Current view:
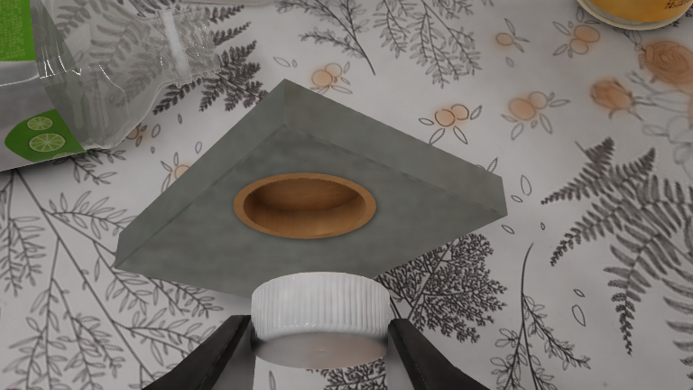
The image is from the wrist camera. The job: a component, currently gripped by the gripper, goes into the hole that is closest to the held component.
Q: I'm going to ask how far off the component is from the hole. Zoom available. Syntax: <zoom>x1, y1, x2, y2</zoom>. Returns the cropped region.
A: <zoom>130, 30, 480, 380</zoom>
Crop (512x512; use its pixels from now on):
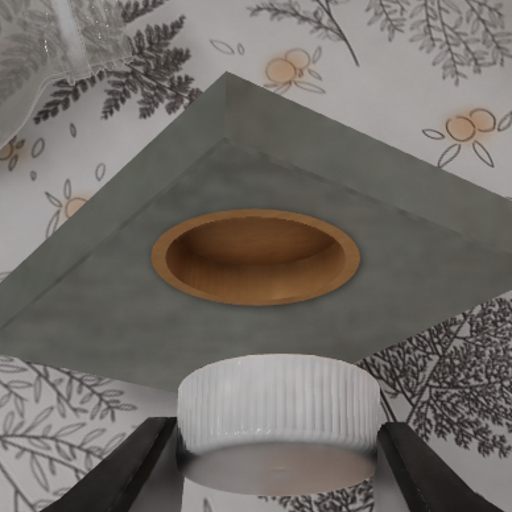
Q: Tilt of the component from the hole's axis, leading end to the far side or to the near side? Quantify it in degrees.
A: far side, 1°
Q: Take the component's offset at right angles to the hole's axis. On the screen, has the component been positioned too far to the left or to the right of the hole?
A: It has been positioned too far to the right.
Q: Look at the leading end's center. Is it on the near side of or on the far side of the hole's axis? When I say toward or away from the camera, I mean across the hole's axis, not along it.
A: near side
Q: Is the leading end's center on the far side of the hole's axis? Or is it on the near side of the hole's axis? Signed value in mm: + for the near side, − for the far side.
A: 8
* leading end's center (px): (279, 392)
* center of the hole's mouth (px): (256, 262)
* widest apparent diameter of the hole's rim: 180 px
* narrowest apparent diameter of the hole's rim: 83 px
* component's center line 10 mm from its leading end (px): (279, 452)
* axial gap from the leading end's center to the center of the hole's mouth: 28 mm
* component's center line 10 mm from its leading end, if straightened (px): (279, 452)
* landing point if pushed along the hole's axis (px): (279, 240)
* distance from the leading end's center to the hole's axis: 9 mm
